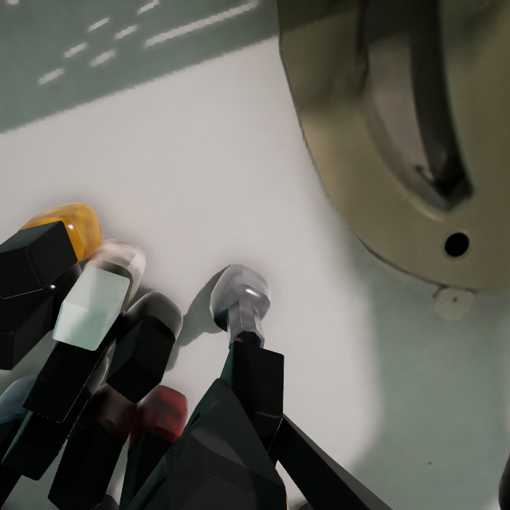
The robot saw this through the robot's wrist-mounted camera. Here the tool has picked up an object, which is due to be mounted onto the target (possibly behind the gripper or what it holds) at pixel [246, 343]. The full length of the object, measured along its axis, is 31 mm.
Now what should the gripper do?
Tilt the object's tail end 6° right and 2° to the near side, pivoting on its leading end. Then slide it straight on.
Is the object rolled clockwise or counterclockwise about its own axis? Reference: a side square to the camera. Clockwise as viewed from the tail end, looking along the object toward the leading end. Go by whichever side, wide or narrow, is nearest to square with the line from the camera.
Clockwise
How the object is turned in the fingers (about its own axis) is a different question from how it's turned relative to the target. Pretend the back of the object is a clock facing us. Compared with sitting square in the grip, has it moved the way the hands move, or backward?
It has moved backward, 15°.
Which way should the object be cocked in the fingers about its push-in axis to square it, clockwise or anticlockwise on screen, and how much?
clockwise, 15°
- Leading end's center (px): (251, 369)
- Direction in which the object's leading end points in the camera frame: [0.01, -0.34, 0.94]
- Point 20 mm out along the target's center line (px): (250, 370)
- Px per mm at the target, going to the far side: 2.2
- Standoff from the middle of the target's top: 20.0 mm
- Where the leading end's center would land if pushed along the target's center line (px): (247, 342)
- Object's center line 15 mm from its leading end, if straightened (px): (254, 394)
